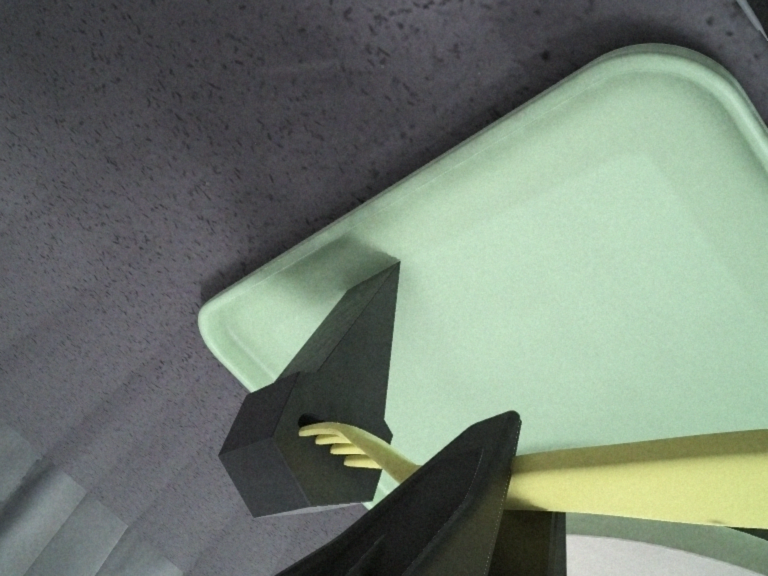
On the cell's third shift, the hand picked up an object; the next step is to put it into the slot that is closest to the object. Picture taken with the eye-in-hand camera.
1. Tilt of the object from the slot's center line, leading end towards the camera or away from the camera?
Away
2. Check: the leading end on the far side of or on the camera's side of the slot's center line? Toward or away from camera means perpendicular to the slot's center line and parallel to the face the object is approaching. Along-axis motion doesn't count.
Camera's side
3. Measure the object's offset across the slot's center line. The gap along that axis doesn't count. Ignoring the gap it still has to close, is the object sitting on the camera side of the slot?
Yes
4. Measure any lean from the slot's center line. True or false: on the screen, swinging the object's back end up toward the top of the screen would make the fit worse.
False
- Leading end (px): (324,445)
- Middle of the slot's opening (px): (336,436)
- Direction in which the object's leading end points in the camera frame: [-0.58, 0.20, 0.79]
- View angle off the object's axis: 30.8 deg
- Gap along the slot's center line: 2 mm
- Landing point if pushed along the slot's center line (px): (320,446)
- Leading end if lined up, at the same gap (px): (341,434)
